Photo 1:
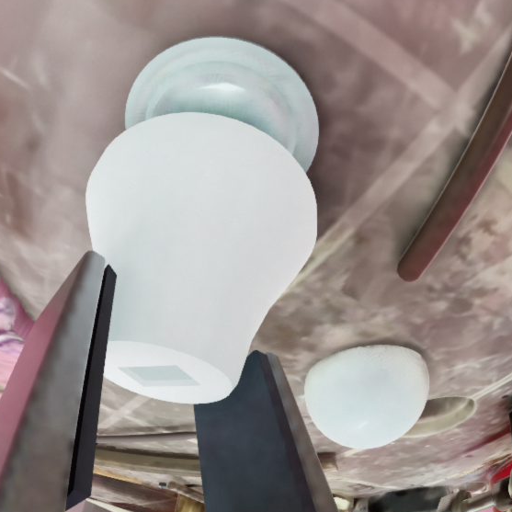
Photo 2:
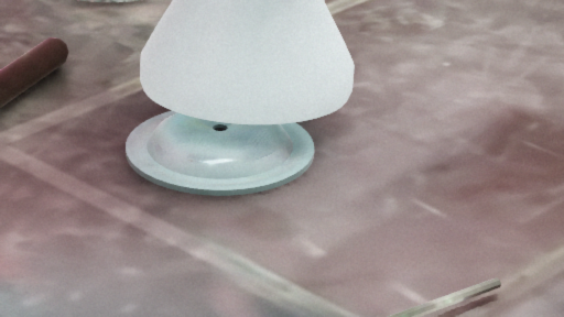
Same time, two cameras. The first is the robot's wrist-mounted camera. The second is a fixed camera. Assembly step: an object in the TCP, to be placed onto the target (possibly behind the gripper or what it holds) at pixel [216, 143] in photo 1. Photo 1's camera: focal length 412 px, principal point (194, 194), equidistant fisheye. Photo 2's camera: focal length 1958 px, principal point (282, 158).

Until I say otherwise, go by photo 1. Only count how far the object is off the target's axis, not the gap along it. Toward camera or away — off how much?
16.4 mm away from the camera.
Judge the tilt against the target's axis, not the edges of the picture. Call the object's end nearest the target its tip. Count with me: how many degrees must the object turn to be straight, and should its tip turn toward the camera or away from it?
5.6 degrees, away from the camera.
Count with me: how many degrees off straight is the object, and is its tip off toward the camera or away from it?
5.6 degrees, toward the camera.
